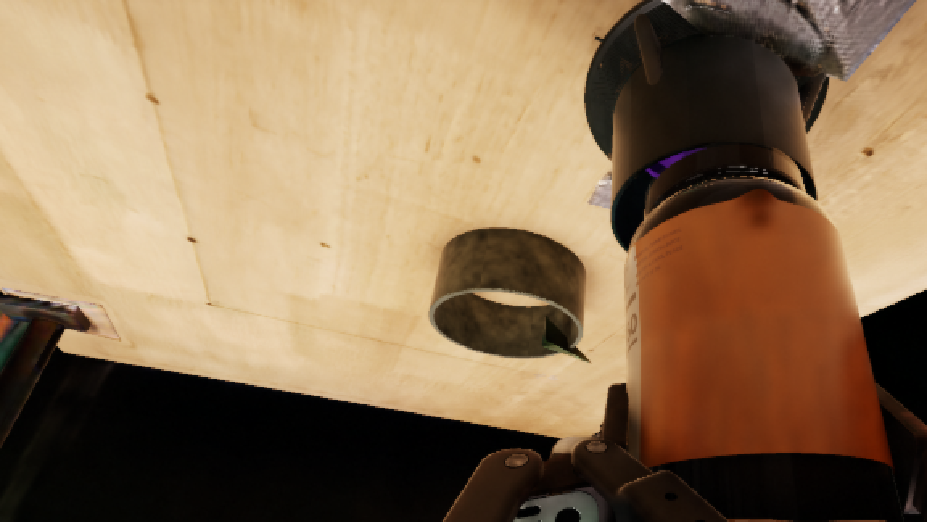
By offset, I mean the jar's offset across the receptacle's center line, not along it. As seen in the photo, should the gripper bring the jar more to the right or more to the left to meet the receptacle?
It should bring it more to the left.

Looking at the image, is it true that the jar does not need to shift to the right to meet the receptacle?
Yes

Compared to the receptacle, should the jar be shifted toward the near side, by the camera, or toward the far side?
Toward the far side, 16.1 mm.

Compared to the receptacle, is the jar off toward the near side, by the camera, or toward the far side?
Toward the near side, 16.1 mm.
